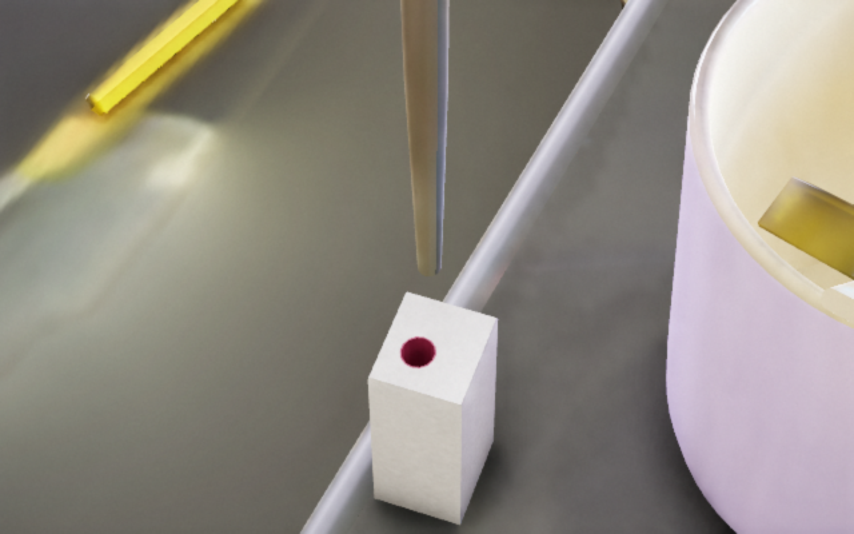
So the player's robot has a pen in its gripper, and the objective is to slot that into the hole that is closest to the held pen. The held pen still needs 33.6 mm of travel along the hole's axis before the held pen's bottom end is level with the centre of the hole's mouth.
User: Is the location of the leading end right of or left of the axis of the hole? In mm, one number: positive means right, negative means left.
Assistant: 2.1

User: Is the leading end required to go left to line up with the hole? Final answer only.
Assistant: Yes

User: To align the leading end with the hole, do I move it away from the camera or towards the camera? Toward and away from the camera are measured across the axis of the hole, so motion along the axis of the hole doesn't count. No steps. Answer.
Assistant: Away

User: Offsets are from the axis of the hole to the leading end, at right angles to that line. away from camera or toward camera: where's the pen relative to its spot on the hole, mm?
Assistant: toward camera, 6.0 mm

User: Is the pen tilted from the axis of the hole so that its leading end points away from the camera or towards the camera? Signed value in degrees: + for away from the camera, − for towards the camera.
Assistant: 0
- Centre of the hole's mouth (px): (418, 352)
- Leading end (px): (429, 270)
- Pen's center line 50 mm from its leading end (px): (425, 66)
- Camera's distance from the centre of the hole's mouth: 37.3 cm
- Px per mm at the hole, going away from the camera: 4.7
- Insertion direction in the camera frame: [0.01, 0.58, 0.81]
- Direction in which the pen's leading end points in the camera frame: [0.01, 0.58, 0.81]
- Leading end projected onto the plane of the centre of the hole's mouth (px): (430, 380)
